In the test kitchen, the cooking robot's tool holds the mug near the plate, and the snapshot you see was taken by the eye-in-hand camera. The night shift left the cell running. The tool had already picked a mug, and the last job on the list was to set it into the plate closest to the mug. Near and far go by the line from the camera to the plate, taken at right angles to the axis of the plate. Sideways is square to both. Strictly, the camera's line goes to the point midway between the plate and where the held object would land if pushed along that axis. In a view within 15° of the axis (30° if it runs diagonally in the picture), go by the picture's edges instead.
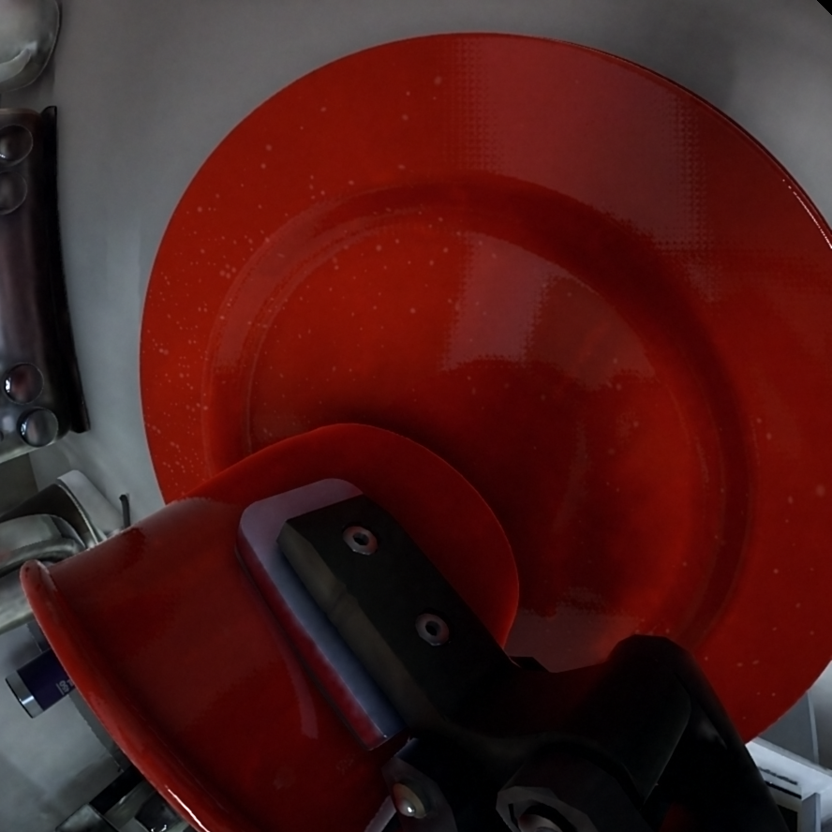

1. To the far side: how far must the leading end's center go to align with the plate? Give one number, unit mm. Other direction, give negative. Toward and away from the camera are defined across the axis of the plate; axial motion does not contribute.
-1
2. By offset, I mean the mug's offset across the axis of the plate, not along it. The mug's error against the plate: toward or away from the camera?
Away
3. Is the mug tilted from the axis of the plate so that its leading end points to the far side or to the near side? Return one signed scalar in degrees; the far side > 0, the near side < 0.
-5
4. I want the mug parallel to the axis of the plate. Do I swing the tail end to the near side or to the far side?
Near side
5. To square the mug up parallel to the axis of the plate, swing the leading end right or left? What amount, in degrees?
1° left
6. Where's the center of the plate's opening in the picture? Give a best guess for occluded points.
[400, 538]
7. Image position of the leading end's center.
[388, 550]
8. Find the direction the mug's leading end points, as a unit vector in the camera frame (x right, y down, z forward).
[0.61, -0.44, 0.66]
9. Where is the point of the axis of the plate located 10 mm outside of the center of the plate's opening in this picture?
[382, 556]
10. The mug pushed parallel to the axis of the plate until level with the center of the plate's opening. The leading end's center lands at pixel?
[399, 539]
